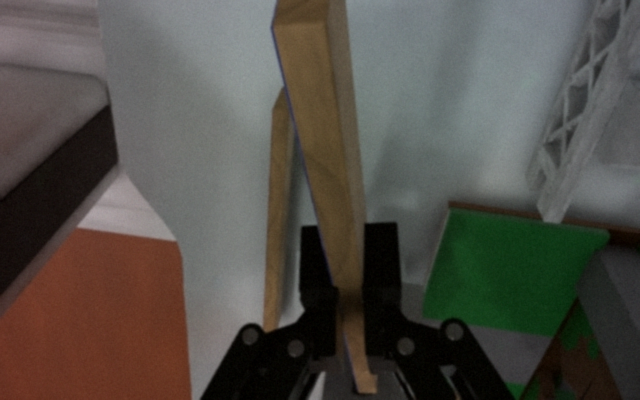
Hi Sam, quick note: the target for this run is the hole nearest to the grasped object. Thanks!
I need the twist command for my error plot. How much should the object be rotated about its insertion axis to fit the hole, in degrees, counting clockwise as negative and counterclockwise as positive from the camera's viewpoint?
-4.6°
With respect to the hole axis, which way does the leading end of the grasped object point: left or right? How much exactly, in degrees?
8.8° right
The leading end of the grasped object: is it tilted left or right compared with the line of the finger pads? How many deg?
0.1° left
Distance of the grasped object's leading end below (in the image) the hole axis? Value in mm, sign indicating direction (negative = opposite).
0.1
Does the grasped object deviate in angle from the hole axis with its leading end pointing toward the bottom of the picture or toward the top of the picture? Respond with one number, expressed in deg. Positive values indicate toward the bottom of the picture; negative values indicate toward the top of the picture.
14.4
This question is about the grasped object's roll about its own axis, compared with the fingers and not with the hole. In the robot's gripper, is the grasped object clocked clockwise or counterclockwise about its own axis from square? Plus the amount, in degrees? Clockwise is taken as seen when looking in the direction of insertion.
2.8° clockwise
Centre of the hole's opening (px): (365, 361)
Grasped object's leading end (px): (368, 359)
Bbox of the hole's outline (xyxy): [351, 327, 378, 397]
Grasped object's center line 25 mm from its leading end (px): (363, 333)
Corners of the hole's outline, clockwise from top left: (358, 327), (378, 330), (372, 397), (351, 393)
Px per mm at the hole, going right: 2.6
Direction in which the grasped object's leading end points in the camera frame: [0.13, 0.59, 0.80]
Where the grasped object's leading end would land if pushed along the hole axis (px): (365, 361)
